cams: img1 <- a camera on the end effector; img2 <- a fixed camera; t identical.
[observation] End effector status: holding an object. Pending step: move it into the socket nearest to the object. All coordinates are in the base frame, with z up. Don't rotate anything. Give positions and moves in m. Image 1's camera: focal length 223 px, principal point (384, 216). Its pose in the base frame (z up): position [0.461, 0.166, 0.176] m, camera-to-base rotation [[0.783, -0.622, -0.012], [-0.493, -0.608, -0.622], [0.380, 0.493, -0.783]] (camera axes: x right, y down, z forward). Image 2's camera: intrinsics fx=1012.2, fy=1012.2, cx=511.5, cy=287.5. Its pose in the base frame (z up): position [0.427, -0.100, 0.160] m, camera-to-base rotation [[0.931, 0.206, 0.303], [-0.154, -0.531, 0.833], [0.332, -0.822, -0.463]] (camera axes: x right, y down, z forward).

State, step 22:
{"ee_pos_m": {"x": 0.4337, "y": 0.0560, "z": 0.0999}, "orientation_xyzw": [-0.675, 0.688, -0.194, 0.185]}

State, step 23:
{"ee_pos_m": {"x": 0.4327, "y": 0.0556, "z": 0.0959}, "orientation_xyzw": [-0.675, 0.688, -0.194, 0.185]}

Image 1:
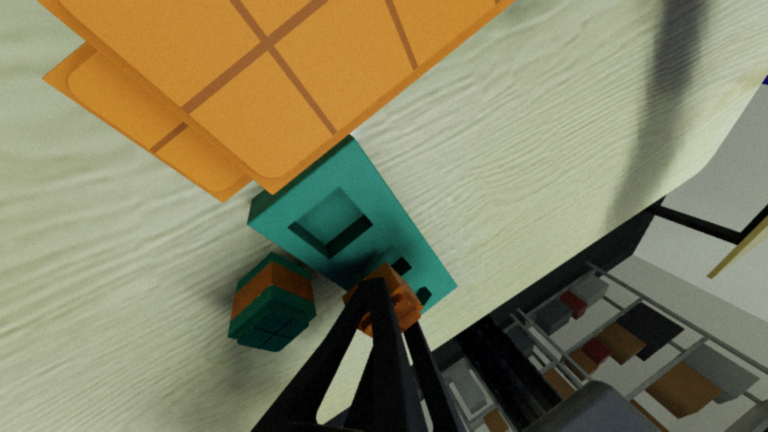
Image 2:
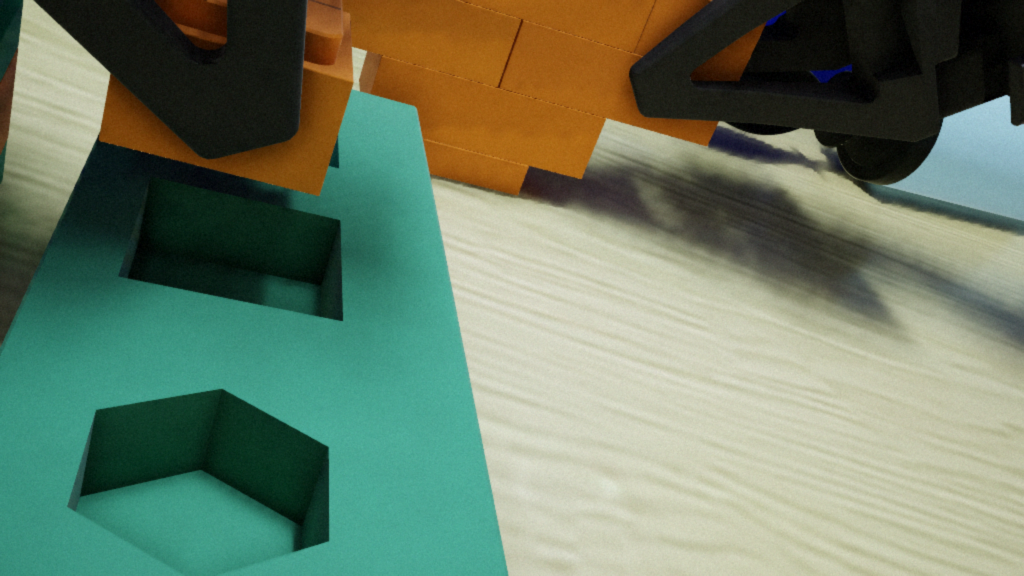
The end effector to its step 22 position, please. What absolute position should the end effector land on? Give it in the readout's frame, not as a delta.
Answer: {"x": 0.4337, "y": 0.0560, "z": 0.0999}
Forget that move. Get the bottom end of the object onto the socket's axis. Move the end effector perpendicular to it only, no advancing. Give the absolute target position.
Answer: {"x": 0.4397, "y": 0.0471, "z": 0.0959}
